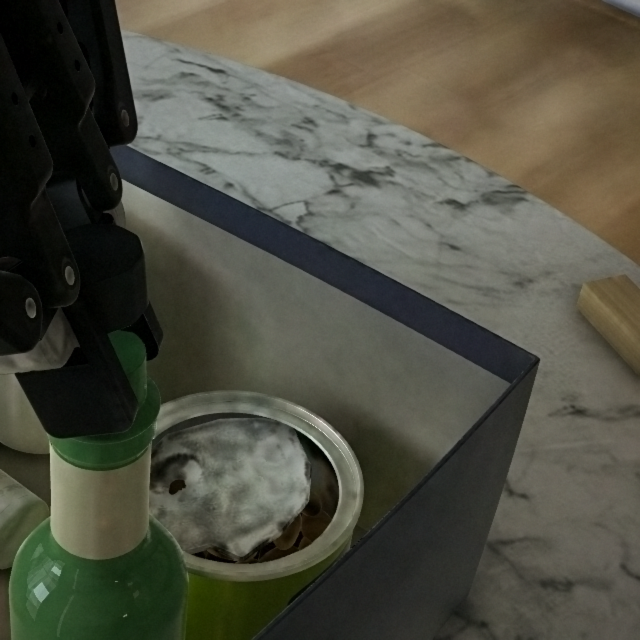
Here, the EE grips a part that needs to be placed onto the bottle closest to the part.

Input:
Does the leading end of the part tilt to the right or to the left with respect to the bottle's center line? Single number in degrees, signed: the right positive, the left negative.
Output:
6

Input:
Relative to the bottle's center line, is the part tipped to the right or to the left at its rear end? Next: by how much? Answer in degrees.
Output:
6° left

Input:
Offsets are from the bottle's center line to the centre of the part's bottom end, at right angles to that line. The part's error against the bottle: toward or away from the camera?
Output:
Toward

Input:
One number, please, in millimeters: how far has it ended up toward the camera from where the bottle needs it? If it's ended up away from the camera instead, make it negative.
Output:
+1.4 mm

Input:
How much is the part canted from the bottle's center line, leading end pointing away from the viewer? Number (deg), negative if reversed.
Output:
-1

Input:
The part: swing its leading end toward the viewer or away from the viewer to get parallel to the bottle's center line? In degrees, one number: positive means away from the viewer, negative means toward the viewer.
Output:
1

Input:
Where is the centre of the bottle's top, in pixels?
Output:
(102, 350)

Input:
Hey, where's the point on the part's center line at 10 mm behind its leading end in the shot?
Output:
(93, 268)

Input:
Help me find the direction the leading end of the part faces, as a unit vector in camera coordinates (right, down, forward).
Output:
[-0.01, 0.78, 0.62]

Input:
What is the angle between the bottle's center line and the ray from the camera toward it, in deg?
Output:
49

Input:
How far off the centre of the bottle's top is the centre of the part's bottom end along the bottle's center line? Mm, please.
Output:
14.6 mm

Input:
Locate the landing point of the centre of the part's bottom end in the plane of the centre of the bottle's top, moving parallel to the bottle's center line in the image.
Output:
(97, 354)

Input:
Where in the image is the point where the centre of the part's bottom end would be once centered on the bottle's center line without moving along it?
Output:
(102, 301)
